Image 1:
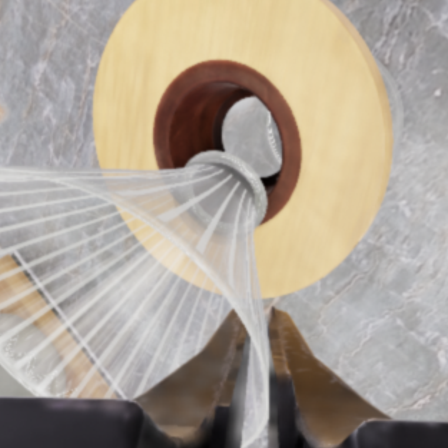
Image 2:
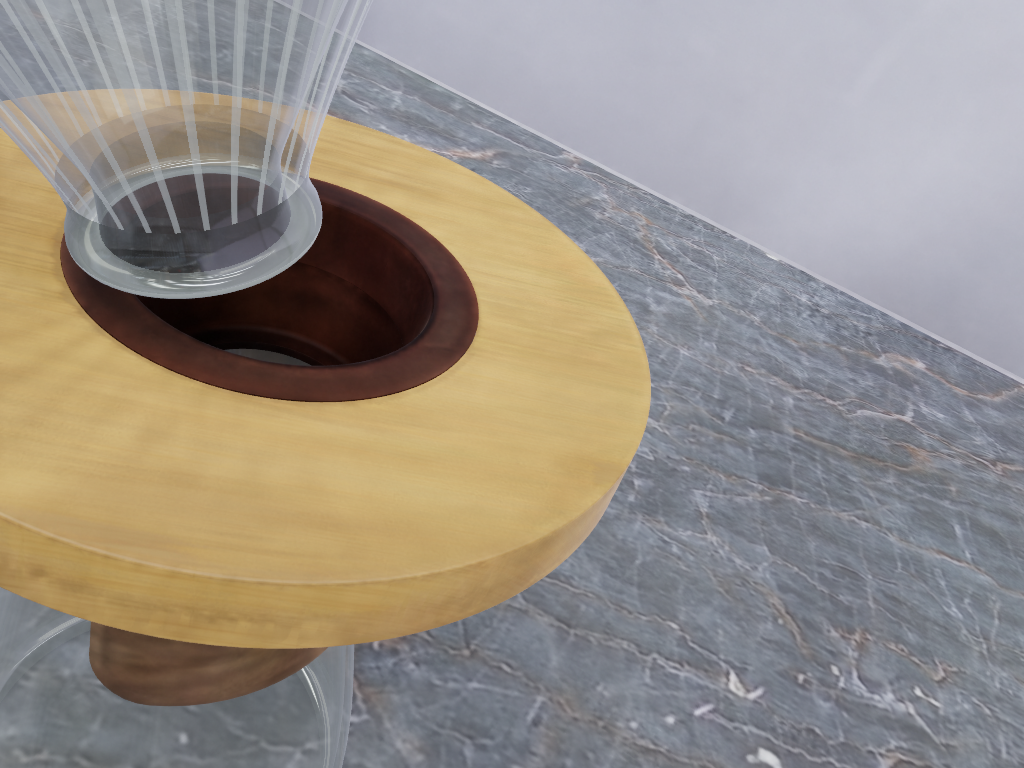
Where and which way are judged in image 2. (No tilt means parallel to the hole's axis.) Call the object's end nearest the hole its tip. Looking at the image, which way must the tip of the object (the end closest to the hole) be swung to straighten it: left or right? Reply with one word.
left

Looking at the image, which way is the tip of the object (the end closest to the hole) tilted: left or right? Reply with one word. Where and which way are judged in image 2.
right

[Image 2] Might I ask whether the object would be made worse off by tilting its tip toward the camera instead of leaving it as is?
No

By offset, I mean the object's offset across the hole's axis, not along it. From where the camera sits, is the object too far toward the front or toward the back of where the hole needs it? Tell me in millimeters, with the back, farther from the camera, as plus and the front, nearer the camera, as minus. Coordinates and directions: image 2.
-6.9 mm

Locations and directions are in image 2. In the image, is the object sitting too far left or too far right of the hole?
Left

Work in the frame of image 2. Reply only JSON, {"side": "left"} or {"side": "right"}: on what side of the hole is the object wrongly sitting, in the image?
{"side": "left"}
